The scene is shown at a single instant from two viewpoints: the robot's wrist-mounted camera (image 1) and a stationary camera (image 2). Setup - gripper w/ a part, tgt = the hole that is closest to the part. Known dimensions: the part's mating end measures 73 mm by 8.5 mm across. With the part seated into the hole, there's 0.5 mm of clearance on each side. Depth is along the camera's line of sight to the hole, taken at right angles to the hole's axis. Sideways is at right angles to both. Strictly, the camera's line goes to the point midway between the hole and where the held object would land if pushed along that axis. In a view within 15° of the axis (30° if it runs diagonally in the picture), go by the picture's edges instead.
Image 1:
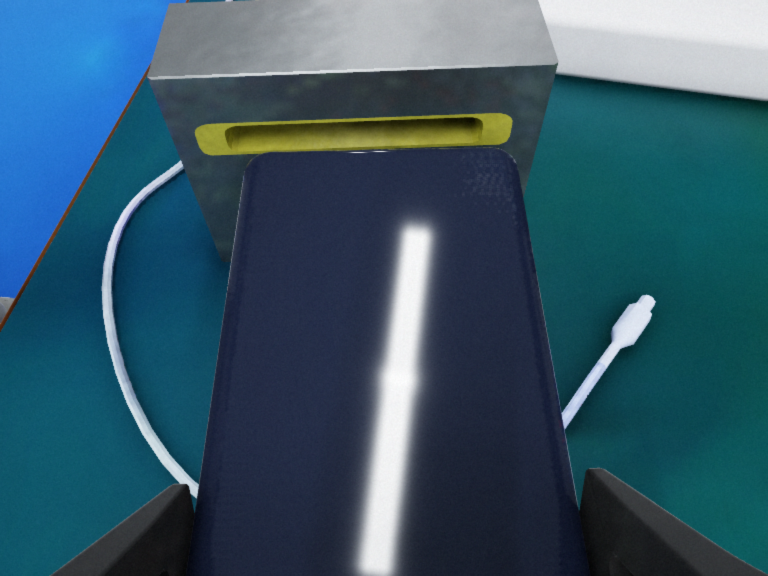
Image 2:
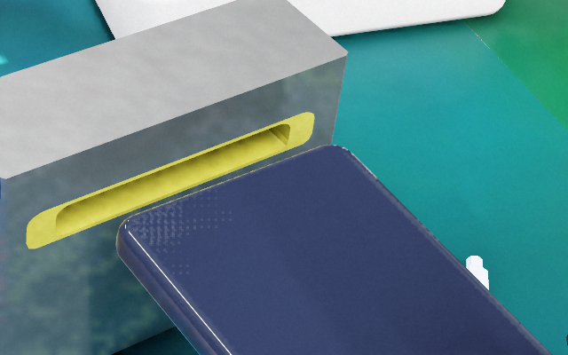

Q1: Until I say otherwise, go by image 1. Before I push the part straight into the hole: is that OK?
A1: No. Tilt the part's rear end 2.8 deg closer to the camera, pivoting on its leading end. Shift the part 7 mm left and 2 mm farther from the camera. Then guide it straight in.
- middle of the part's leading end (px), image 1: [380, 156]
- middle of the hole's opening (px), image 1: [354, 134]
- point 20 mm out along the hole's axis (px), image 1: [355, 185]
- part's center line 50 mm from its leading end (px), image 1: [383, 316]
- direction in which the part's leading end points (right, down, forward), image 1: [-0.01, -0.85, 0.52]
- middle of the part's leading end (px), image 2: [226, 187]
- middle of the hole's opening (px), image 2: [177, 176]
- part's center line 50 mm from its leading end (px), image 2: [341, 314]
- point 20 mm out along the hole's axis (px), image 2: [222, 221]
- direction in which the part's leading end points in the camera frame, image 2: [-0.58, -0.61, 0.54]
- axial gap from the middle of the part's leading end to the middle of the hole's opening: 12 mm
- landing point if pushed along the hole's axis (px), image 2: [201, 162]
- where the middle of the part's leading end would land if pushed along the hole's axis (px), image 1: [379, 128]
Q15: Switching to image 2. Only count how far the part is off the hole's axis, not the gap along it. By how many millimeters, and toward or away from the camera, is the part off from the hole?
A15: 3 mm away from the camera.
